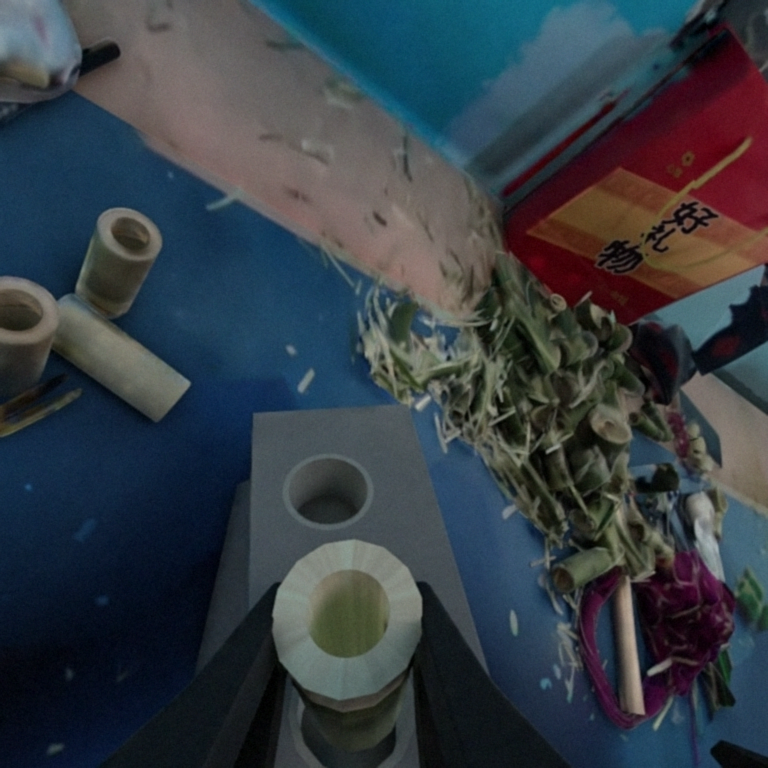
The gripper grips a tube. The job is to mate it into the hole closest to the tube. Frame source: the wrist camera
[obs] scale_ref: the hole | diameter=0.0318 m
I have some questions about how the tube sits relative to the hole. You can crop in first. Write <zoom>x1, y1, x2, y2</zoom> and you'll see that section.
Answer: <zoom>210, 508, 470, 768</zoom>
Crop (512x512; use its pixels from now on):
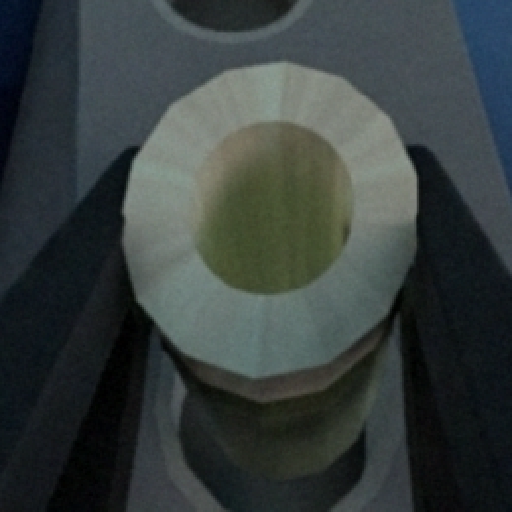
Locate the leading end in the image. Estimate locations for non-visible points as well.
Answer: [286, 363]
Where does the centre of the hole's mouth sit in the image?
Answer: [282, 386]
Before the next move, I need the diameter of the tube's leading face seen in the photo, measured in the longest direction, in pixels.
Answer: 220 px
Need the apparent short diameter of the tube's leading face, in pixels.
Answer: 182 px
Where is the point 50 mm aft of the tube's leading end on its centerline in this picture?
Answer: [274, 251]
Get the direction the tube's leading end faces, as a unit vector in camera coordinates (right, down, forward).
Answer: [-0.02, 0.69, 0.72]
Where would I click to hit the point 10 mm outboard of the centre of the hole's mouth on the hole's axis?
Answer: [286, 366]
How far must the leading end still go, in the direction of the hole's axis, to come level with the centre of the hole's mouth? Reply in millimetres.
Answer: Can't tell exactly when looking along the axis: roughly 5 to 23 mm. A side view would help.
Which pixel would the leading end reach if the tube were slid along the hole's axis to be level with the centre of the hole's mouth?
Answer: [282, 383]
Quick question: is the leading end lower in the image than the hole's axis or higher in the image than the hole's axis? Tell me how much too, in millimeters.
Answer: higher, 0.4 mm
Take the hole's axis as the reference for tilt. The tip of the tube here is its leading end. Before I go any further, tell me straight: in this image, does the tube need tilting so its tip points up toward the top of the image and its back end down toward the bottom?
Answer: No
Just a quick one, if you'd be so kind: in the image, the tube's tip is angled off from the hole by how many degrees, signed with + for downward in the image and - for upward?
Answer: -3°
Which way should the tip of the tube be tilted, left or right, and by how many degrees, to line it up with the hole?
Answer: Left, 5 degrees
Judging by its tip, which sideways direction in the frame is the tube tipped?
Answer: Right
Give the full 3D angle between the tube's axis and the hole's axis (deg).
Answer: 6°
